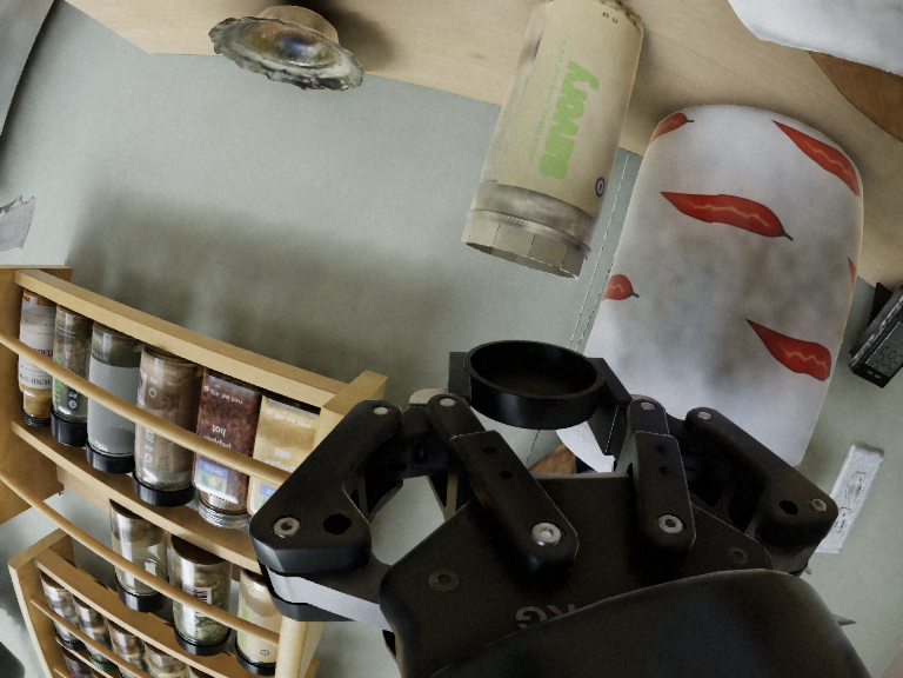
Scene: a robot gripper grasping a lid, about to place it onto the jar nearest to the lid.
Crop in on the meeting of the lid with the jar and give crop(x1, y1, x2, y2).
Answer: crop(340, 100, 730, 490)
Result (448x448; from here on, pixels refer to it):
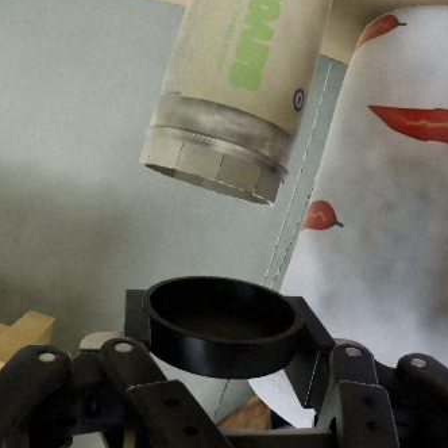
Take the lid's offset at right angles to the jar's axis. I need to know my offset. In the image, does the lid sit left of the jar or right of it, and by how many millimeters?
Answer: Right of it, 15.8 mm
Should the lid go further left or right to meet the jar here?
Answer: left
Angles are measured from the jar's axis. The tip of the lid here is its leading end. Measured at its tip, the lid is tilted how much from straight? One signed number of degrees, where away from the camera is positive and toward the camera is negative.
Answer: -15°
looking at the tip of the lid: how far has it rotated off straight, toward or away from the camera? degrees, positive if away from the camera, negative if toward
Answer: -15°
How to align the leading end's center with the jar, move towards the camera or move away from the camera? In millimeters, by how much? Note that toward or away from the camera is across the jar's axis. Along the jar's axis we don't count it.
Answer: Unclear from this view: probably between 10.0 mm towards and 9.0 mm away. I'd look again from closer, or from another side.
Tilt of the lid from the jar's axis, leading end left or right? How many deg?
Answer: 10 degrees left
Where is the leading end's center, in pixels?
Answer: (223, 304)
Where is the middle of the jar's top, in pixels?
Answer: (207, 184)
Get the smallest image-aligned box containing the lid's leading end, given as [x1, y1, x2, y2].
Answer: [142, 275, 302, 343]
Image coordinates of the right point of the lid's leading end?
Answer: (303, 316)
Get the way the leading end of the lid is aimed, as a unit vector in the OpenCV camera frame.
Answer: [0.06, -0.93, -0.35]
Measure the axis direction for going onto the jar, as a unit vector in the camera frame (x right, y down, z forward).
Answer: [0.29, -0.95, -0.13]
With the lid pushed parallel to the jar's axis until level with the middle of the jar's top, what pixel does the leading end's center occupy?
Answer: (256, 200)
